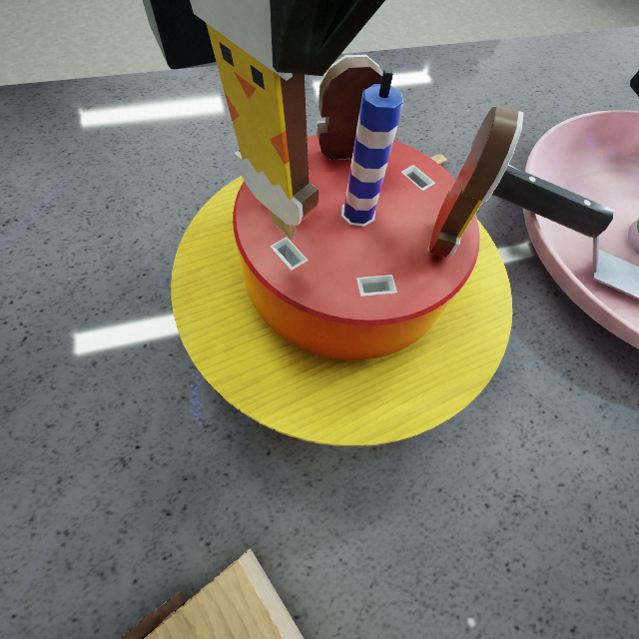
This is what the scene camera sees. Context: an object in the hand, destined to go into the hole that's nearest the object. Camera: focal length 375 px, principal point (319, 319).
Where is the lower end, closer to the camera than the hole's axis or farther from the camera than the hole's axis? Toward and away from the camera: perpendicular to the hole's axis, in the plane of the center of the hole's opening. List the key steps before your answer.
Lower end at (285, 233), hole at (289, 253)
Gap along the axis ≈ 15.0 mm
Pushed straight in, it lands at (285, 258)
Its miss has a component of 5.4 px closer to the camera
Scale that way ≈ 2.11 px/mm
Offset = 5.4 / 2.11 = 2.6 mm
Answer: Closer
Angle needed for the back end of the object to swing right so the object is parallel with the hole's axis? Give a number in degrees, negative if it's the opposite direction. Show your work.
Lower end at (285, 233)
50 mm back along its center line: (265, 106)
If it were straight, that would be at (281, 90)
The difference has a component of 16.6 px left
At about 4.44 px/mm, that's 16.6 / 4.44 = 3.7 mm
Its back end leans asin(3.7 / 50) = 4° that way, so its lower end points right
Answer: 4
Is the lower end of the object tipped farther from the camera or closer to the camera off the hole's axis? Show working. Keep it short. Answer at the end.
If it were straight, the object would be seen about 40° from end-on
It's seen about 34° from end-on
Its back end leans 40 - 34 = 6° closer to the camera, so its lower end points farther from the camera
Answer: Farther
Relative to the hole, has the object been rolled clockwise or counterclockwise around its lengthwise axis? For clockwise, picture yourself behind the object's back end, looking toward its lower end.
Counterclockwise
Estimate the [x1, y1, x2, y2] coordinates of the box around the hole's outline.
[273, 239, 304, 267]
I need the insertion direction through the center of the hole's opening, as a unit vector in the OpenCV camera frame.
[-0.07, 0.45, 0.89]
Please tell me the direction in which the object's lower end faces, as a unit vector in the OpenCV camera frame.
[0.00, 0.35, 0.94]
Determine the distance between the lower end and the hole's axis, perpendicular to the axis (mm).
2.8 mm
